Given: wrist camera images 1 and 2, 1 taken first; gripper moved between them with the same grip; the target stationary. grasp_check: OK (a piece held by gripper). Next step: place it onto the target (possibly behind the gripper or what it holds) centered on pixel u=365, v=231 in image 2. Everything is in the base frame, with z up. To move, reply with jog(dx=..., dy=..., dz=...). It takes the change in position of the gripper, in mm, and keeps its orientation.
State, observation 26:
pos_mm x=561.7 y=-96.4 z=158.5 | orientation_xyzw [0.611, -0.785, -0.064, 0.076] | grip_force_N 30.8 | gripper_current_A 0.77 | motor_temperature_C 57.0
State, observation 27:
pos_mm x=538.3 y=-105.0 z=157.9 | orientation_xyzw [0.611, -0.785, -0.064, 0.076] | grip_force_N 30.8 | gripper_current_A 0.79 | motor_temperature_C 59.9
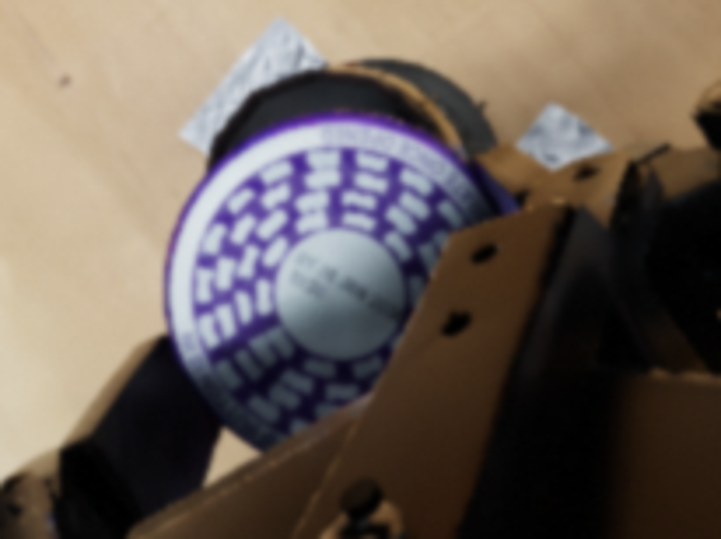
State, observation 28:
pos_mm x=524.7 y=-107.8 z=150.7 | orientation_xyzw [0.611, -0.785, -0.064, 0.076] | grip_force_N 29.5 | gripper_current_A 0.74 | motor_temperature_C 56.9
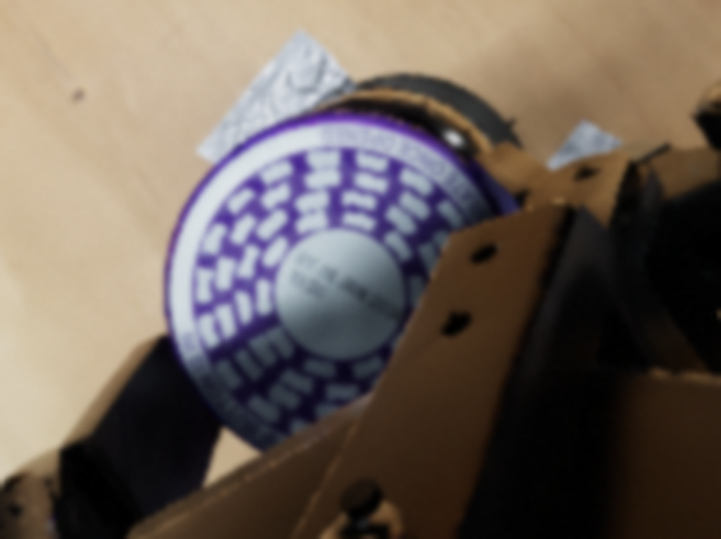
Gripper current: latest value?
0.74 A
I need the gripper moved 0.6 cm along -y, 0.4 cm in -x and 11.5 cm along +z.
jog(dx=-4.0, dy=-6.0, dz=115.0)
